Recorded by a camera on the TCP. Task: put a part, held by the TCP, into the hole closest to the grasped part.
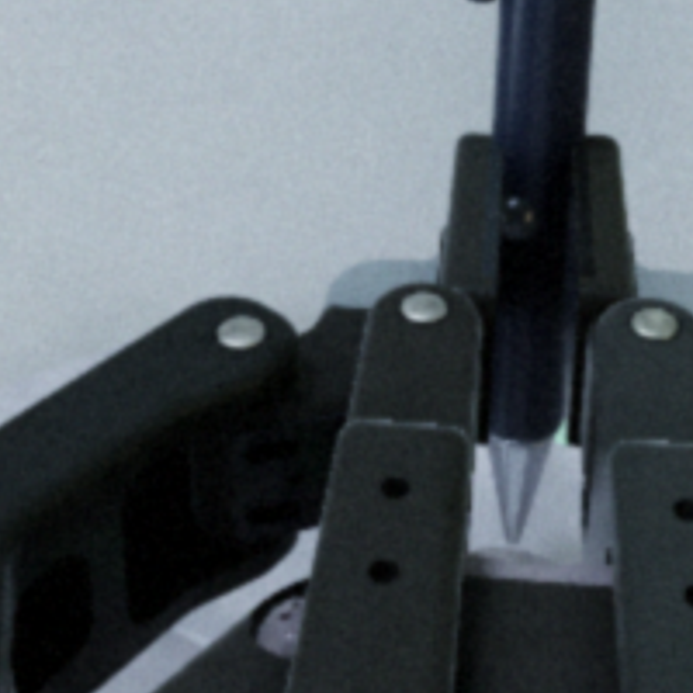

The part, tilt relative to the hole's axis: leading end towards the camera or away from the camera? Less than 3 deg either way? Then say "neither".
away

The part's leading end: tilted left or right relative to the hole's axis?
right

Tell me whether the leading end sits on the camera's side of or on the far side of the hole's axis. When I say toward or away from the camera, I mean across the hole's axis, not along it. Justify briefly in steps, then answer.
Leading end at (512, 541), hole at (511, 581)
Gap along the axis ≈ 4.3 mm
Pushed straight in, it lands at (509, 570)
Its miss has a component of 10.2 px away from the camera
Scale that way ≈ 3.67 px/mm
Offset = 10.2 / 3.67 = 2.8 mm
Final answer: far side
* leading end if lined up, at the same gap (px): (515, 552)
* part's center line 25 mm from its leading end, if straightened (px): (531, 373)
